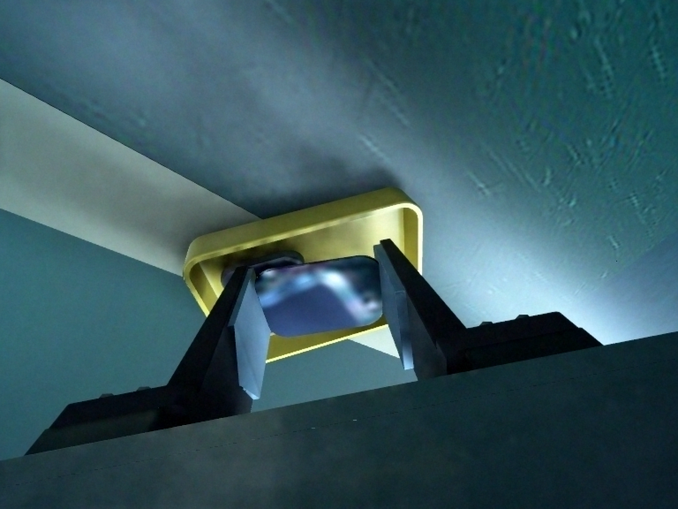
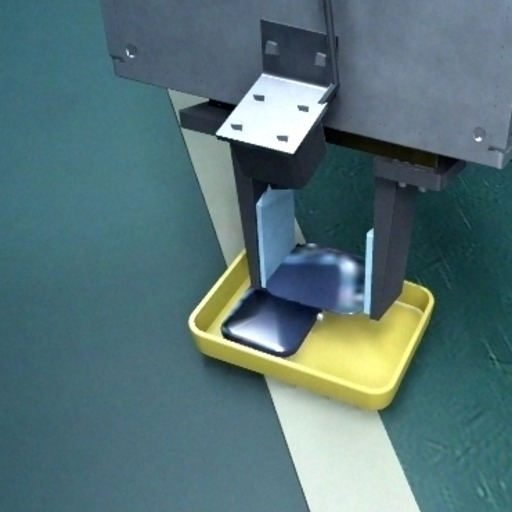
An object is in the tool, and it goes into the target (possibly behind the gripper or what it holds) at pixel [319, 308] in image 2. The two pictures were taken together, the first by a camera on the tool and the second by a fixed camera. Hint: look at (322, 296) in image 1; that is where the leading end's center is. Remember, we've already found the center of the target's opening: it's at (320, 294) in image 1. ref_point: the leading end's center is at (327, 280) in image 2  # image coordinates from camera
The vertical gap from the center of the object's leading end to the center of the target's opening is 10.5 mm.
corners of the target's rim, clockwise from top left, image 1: (181, 265), (418, 202), (418, 315), (242, 367)
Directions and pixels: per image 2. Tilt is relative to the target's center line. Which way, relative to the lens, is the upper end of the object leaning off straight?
Away from the lens
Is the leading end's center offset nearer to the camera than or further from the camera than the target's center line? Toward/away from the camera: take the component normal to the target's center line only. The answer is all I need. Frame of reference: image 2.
further
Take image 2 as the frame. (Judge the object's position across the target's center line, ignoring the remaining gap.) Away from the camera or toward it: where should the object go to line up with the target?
Toward it
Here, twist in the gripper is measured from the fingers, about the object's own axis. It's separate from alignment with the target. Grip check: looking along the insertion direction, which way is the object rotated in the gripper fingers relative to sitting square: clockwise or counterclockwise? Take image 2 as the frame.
Clockwise
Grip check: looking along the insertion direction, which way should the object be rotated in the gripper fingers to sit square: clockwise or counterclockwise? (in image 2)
Counterclockwise
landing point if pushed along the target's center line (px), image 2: (328, 296)
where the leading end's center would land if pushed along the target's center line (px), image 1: (317, 279)
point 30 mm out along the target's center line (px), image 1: (336, 351)
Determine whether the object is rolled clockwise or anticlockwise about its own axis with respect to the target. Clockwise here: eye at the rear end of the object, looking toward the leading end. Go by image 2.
clockwise
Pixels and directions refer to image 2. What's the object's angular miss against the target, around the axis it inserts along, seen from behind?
2 degrees clockwise
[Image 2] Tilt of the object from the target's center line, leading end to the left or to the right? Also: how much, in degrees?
right, 7°
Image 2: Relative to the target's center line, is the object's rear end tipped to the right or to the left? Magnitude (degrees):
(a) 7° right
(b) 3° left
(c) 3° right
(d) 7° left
d
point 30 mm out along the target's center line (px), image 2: (317, 260)
